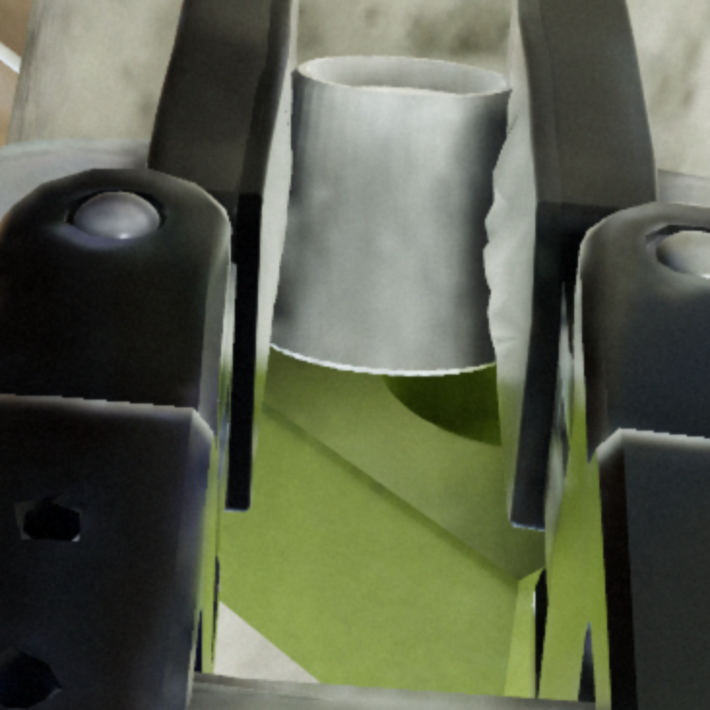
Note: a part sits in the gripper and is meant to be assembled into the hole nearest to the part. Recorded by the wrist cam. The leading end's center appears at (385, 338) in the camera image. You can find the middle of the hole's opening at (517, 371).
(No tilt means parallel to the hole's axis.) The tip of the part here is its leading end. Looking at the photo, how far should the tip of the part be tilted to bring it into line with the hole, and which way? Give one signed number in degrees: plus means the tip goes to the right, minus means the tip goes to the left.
-3°
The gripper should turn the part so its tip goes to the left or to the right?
So the tip goes to the left.
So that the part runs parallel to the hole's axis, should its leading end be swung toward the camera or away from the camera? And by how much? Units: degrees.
15° away
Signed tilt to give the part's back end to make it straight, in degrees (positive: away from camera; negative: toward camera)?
-15°
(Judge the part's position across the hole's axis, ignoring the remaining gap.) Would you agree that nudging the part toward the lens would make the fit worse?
Yes
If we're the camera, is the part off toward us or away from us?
toward us
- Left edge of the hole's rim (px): (379, 353)
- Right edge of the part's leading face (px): (521, 349)
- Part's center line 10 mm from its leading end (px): (395, 192)
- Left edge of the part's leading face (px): (251, 326)
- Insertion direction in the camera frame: [-0.08, 0.93, 0.37]
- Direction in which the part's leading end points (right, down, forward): [-0.06, 0.99, 0.12]
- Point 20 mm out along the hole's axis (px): (550, 124)
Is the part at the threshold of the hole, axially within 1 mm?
No
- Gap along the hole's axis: 7.9 mm
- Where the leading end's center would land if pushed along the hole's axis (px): (375, 437)
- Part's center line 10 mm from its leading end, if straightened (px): (399, 206)
